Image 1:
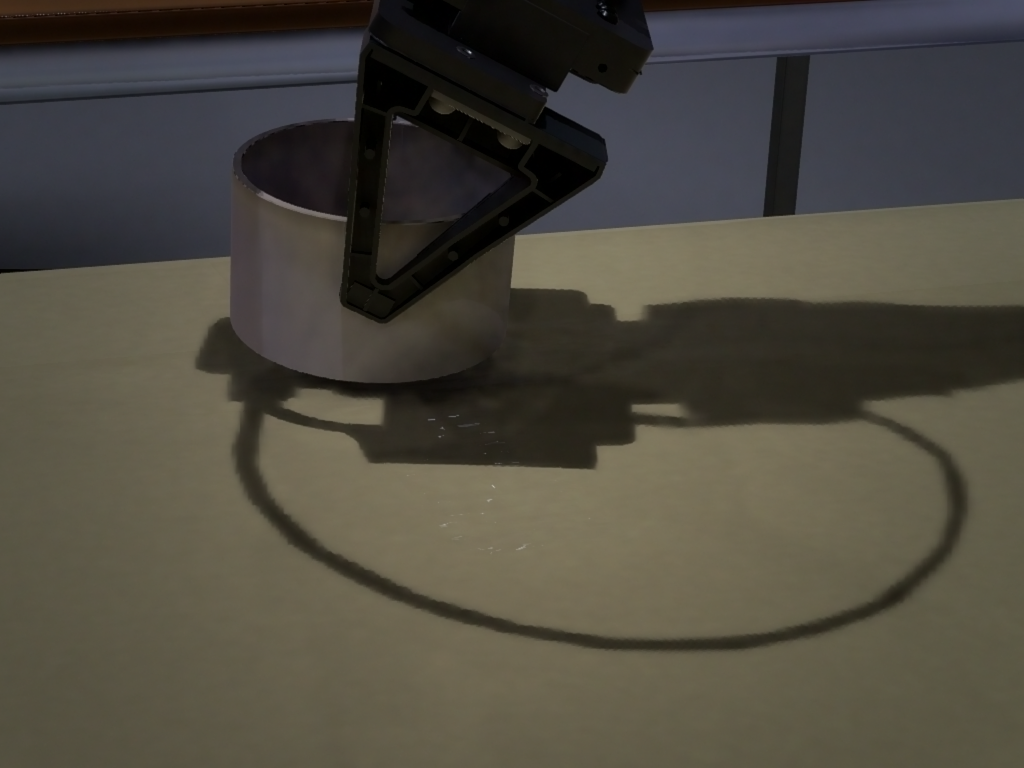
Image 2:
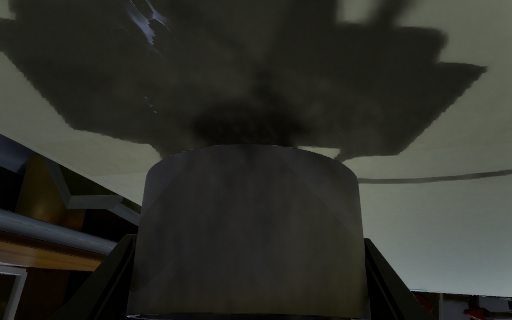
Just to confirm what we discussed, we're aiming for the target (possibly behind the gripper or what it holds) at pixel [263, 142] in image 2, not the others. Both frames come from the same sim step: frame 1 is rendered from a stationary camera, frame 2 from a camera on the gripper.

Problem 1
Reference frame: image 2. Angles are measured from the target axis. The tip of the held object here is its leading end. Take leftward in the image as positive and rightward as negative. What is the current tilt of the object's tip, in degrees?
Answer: 3°

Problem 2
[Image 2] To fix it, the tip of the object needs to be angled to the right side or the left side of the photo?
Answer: It needs to be angled to the right side.

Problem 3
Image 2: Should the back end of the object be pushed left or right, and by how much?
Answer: Left, 3°

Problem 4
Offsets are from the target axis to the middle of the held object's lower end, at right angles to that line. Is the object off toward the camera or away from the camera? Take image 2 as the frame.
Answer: away from the camera

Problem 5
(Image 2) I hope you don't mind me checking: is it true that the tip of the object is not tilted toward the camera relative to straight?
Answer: Yes

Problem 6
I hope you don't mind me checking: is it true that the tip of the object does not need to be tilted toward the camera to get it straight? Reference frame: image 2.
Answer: No

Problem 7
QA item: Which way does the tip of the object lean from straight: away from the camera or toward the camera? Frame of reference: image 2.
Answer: The tip leans 3° away from the camera.

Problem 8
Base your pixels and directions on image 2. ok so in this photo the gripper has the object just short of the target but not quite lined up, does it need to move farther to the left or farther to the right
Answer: farther to the right
